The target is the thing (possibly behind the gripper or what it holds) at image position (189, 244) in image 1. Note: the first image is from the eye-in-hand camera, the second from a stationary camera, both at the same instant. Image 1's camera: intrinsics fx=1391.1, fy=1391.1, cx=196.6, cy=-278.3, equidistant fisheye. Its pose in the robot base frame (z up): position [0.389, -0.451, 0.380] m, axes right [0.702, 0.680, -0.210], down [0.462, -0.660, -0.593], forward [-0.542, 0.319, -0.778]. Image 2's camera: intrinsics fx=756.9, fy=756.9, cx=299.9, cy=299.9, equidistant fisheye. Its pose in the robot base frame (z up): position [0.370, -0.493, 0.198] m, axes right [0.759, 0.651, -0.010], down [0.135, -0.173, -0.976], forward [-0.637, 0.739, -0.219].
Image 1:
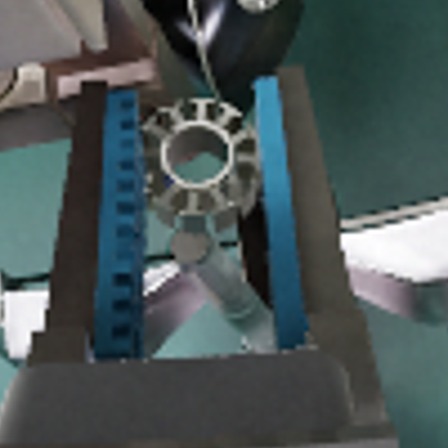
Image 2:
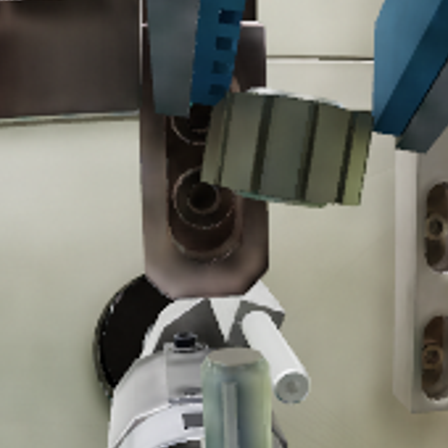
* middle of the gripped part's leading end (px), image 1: x=200, y=180
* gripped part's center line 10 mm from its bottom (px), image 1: x=197, y=157
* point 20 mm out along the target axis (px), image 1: x=158, y=207
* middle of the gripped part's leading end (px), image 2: x=279, y=199
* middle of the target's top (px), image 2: x=235, y=355
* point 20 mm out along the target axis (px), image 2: x=230, y=163
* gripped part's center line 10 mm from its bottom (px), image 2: x=293, y=108
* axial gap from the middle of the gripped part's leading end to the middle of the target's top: 15.8 mm
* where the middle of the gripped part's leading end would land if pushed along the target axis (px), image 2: x=281, y=340
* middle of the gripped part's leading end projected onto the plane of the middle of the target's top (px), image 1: x=221, y=211
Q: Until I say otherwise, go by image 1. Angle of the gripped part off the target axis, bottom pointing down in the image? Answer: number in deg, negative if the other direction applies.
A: 0
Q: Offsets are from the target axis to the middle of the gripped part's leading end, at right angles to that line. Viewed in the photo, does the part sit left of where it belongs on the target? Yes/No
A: No
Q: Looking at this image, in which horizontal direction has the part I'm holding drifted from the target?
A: To the right.
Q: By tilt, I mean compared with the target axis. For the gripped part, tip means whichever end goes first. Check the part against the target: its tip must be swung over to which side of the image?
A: Right
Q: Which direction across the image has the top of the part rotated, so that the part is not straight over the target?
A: Right
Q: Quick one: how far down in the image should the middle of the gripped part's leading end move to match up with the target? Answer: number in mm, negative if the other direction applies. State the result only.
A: 5.2
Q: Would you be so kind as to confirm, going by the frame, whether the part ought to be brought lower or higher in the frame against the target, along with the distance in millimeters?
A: Lower, 5.2 mm
